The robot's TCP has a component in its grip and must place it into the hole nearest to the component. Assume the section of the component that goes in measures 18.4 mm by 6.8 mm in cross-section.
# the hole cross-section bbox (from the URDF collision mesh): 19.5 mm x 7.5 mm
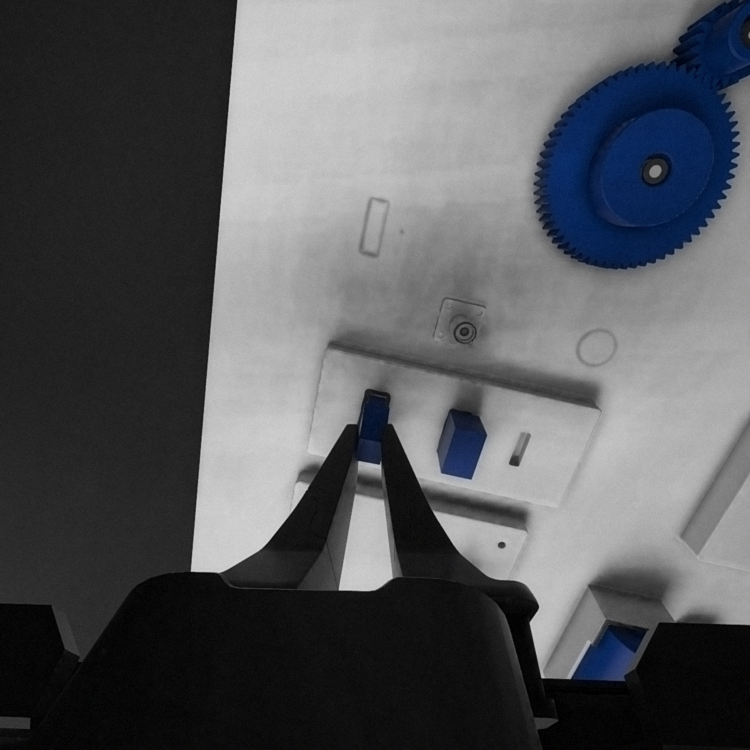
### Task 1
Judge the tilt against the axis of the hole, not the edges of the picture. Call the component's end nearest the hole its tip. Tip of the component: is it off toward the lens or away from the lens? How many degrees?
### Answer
Toward the lens, 4°

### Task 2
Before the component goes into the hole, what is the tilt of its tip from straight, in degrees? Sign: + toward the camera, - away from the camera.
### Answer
+4°

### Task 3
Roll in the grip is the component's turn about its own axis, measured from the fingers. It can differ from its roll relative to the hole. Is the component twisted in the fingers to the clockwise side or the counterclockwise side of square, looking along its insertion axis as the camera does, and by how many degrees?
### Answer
the clockwise side, 12 degrees
